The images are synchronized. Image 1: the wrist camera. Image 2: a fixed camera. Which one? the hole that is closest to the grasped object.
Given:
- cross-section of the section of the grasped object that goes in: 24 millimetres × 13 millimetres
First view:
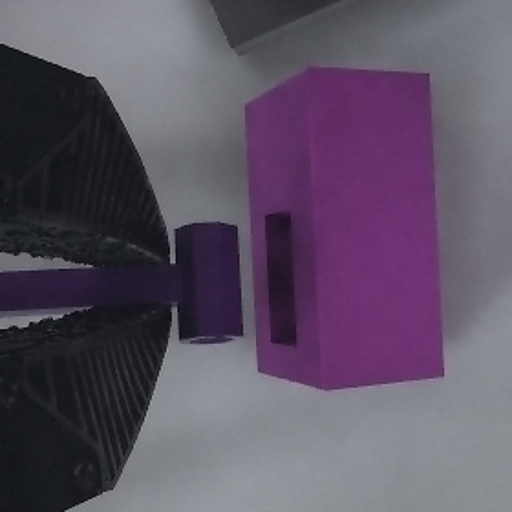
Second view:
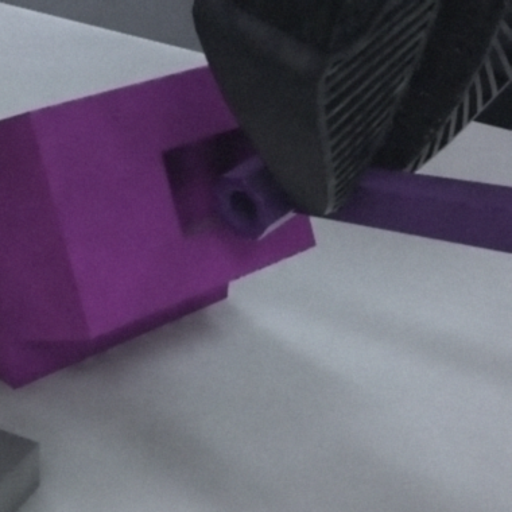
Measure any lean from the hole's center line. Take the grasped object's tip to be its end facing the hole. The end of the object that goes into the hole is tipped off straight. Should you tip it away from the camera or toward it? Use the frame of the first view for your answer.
away

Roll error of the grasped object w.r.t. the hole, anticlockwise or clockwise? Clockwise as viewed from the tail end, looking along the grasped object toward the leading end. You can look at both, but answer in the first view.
anticlockwise

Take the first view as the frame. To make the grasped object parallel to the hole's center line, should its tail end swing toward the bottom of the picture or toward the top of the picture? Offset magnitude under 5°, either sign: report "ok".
ok

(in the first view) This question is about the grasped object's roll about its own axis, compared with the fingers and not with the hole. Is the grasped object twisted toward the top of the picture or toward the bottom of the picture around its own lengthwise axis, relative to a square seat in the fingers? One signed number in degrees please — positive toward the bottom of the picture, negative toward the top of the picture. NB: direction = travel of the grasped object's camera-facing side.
-11

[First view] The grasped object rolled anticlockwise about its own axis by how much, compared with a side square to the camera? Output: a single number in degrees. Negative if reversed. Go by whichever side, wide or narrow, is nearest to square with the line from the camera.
+11

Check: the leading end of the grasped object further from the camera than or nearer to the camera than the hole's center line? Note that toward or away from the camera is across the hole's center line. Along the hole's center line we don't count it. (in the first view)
further

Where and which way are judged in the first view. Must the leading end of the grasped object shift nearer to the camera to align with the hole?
yes
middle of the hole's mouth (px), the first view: [280, 278]
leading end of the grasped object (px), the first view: [240, 282]
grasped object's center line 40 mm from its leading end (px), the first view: [38, 293]
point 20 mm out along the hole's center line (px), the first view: [186, 283]
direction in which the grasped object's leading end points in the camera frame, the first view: [0.96, -0.04, 0.26]
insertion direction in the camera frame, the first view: [0.87, -0.04, 0.49]
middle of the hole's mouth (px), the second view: [222, 178]
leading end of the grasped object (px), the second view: [255, 177]
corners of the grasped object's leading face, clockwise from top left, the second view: [209, 184], [289, 133], [297, 171], [218, 223]
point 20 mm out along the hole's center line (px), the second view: [295, 165]
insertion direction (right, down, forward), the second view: [-0.59, 0.06, 0.81]
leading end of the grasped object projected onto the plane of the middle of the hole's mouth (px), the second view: [225, 182]
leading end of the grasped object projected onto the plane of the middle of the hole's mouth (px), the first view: [278, 280]

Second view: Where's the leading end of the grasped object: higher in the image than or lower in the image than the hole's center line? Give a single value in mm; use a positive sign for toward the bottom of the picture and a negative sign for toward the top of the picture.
+1.0

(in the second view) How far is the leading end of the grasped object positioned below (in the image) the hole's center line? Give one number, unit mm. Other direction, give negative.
+1.0

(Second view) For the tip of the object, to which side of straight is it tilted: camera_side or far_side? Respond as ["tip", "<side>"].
["tip", "camera_side"]
